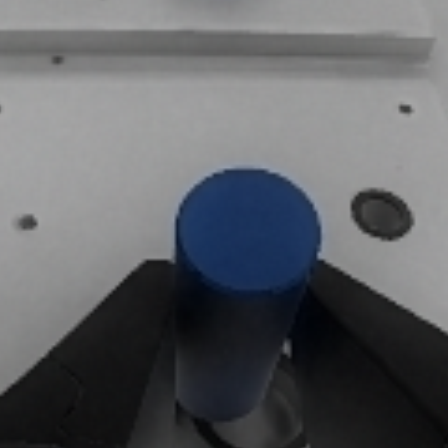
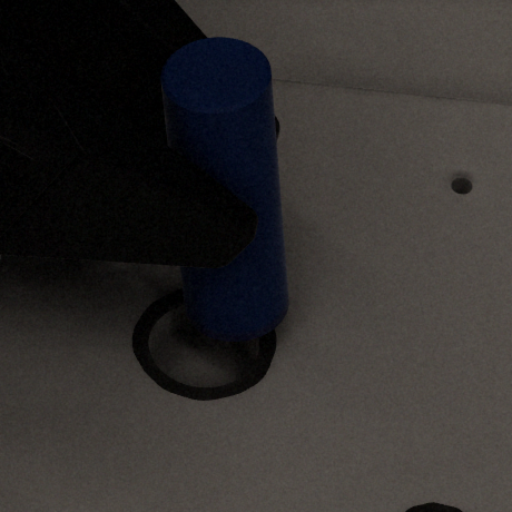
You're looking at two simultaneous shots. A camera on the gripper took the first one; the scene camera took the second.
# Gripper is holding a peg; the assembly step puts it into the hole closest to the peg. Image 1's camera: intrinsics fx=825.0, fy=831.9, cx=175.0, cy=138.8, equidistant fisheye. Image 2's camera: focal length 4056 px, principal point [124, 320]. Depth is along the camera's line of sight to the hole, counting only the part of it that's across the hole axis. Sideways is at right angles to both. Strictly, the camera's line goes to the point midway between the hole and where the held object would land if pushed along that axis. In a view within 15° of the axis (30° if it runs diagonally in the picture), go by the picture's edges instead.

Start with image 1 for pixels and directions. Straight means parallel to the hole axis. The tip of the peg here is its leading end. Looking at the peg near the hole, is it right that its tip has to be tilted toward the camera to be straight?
Yes

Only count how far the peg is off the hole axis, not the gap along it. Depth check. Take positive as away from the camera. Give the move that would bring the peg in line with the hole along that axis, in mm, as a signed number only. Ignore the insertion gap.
-1

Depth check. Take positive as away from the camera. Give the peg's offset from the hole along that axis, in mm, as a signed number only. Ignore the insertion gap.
+1

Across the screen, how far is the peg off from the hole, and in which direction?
7 mm to the left

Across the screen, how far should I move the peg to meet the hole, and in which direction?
7 mm to the right

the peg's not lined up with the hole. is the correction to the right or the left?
to the right
